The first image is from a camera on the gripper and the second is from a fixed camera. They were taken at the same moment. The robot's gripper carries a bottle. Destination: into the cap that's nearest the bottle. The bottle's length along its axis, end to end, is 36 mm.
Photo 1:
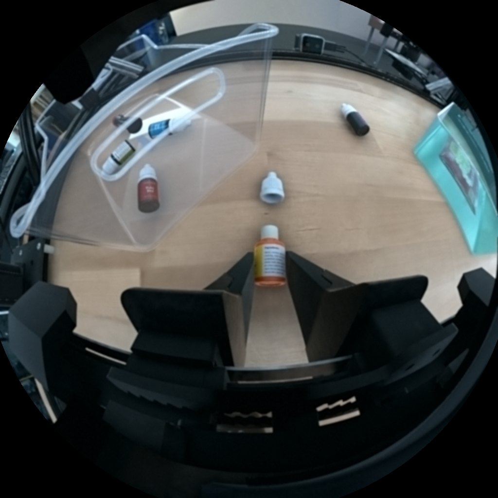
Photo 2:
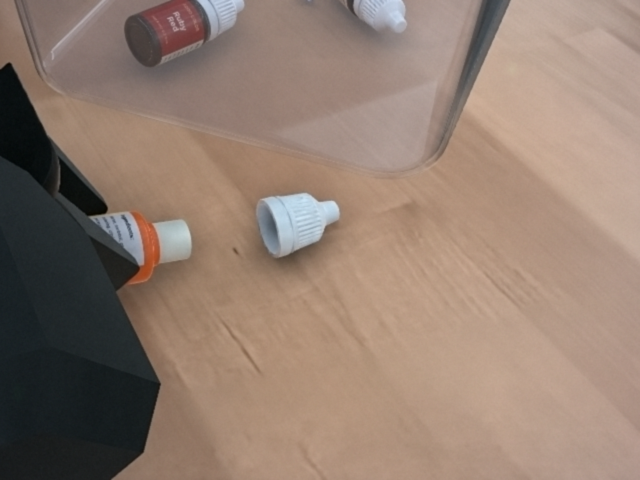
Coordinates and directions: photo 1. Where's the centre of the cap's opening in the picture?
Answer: (272, 198)

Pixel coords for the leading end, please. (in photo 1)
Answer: (269, 229)

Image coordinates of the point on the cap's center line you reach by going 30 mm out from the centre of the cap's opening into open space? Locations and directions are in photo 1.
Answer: (271, 238)

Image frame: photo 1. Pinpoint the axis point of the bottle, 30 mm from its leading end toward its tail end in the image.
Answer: (269, 273)

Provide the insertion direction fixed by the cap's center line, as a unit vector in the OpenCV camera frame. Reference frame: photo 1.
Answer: [0.04, -0.98, 0.19]

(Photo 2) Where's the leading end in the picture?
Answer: (183, 239)

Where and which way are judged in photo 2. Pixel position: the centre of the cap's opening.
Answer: (268, 228)

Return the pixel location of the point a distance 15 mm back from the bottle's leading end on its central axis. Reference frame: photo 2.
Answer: (129, 247)

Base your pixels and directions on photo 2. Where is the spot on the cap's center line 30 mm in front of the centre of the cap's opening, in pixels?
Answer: (165, 257)

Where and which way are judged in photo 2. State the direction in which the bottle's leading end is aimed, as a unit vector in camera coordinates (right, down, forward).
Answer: [0.85, -0.15, 0.51]

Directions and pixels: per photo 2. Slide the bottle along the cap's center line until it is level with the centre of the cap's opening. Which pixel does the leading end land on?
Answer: (266, 216)

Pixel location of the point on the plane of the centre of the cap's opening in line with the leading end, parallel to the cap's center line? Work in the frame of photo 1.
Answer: (269, 196)

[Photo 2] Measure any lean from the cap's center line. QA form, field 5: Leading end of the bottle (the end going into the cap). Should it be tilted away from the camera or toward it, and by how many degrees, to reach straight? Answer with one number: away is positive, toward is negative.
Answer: -9°

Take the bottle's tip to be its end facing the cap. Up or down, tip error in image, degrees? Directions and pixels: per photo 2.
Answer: Down 6°

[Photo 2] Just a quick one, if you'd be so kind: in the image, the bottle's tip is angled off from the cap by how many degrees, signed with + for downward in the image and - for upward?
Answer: +6°

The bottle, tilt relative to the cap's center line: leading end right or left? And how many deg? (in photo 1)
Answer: left, 2 degrees
